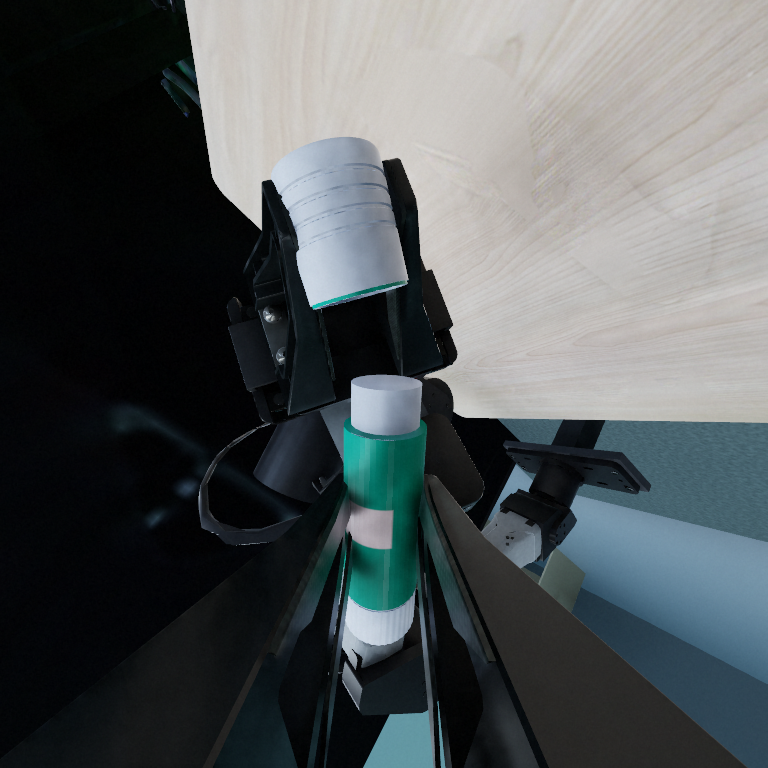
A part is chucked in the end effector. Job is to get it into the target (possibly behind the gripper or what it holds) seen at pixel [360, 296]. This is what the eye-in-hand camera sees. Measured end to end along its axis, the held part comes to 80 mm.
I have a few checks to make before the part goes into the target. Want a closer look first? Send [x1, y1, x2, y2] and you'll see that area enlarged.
[250, 230, 610, 590]
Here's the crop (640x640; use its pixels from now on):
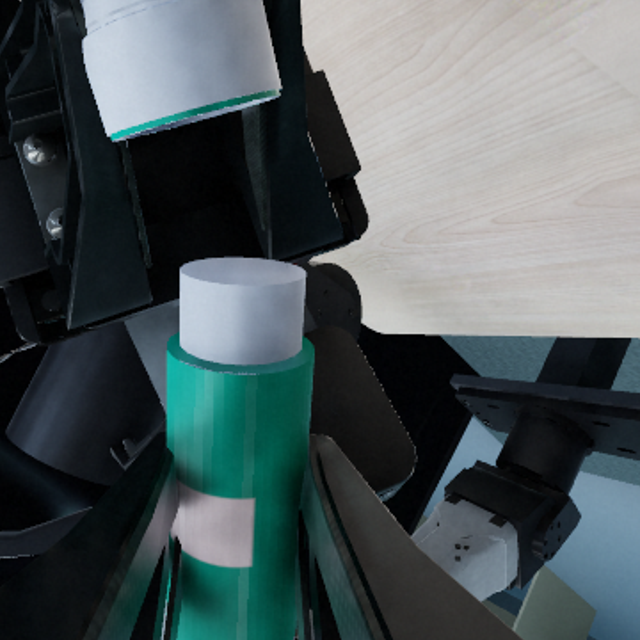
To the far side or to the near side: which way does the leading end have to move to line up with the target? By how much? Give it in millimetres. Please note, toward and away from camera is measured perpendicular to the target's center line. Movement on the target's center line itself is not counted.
Unclear from this view: somewhere between 25.0 mm to the near side and 5.0 mm to the far side. A closer look or another angle would help.
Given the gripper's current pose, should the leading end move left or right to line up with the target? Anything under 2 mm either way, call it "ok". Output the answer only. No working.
ok
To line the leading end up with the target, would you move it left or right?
Left
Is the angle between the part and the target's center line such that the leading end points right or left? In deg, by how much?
Right, 17°
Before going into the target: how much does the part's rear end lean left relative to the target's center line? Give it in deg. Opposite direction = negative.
17
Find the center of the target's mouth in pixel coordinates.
(196, 118)
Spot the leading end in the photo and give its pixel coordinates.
(243, 269)
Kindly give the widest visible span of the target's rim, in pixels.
155 px
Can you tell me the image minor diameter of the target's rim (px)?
5 px
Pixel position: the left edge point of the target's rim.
(122, 138)
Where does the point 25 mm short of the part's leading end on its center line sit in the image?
(238, 414)
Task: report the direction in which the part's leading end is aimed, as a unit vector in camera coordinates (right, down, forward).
[0.03, -0.97, -0.23]
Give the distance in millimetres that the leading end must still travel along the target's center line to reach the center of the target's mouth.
23.9 mm
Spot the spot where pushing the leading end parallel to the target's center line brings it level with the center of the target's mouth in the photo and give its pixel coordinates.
(202, 118)
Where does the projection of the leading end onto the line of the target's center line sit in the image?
(239, 278)
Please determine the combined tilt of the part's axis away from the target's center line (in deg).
17°
